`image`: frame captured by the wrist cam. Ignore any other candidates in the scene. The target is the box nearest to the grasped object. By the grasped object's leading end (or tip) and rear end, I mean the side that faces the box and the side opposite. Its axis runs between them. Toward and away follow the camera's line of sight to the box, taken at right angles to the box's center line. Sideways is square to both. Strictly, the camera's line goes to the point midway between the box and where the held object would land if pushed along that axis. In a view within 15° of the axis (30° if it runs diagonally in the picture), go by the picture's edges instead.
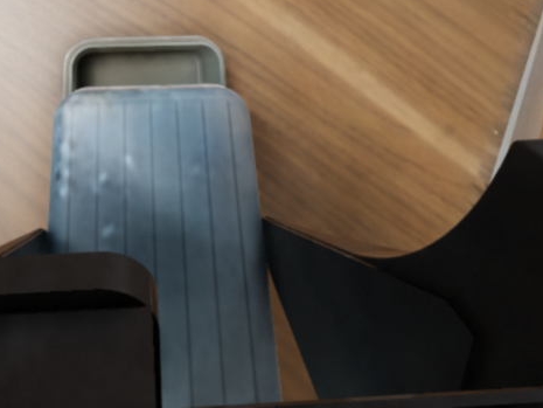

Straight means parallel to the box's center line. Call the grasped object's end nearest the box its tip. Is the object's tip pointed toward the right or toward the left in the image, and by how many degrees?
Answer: Toward the right, 5°

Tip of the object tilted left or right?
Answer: Right

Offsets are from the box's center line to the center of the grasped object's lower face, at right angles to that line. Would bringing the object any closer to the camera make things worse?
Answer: No

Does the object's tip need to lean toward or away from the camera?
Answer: It needs to lean toward the camera.

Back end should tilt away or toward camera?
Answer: away

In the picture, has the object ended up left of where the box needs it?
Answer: Yes

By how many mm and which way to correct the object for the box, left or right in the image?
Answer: 12.4 mm right
